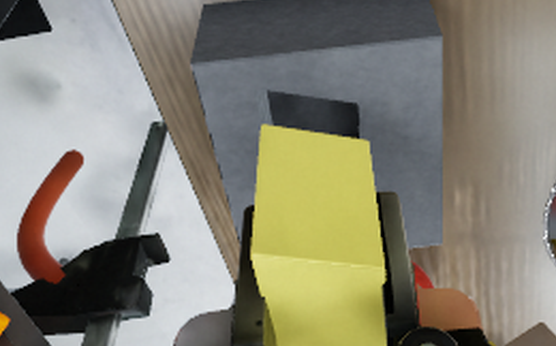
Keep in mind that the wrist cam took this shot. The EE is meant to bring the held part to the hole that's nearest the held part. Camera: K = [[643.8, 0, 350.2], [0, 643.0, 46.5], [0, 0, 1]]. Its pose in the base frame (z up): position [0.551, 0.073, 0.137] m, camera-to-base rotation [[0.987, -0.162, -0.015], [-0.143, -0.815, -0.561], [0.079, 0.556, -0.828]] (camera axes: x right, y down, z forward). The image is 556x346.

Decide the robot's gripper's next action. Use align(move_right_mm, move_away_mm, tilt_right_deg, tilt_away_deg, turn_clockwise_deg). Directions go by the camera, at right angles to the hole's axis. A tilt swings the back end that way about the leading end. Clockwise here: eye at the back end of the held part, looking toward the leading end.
align(-2.0, 8.1, 1, 0, 0)
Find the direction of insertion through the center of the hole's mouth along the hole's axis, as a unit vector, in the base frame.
[0.00, 0.00, -1.00]
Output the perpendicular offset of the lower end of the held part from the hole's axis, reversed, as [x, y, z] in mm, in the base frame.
[-3.0, -7.8, 0.0]
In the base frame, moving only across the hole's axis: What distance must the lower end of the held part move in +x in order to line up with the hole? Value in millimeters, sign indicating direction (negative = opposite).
-3.0
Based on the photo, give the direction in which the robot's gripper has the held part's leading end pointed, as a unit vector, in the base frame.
[0.01, -0.01, -1.00]
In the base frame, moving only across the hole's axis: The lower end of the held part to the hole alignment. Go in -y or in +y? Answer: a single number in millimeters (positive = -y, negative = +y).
7.8
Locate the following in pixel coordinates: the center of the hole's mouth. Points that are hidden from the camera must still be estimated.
[314, 148]
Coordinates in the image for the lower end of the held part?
[323, 185]
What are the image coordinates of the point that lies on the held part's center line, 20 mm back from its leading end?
[325, 245]
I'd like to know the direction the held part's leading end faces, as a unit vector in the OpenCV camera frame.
[-0.06, -0.55, 0.83]
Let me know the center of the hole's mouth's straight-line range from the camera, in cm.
20.1 cm
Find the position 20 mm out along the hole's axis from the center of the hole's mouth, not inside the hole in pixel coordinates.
[316, 197]
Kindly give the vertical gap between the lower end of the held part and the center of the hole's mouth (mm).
23.5
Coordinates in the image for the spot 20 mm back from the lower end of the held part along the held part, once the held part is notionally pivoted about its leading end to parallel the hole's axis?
[326, 245]
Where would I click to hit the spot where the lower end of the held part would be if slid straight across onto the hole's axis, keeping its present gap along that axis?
[317, 206]
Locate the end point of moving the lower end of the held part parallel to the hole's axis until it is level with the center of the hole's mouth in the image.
[319, 128]
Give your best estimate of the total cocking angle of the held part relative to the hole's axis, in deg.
0.9
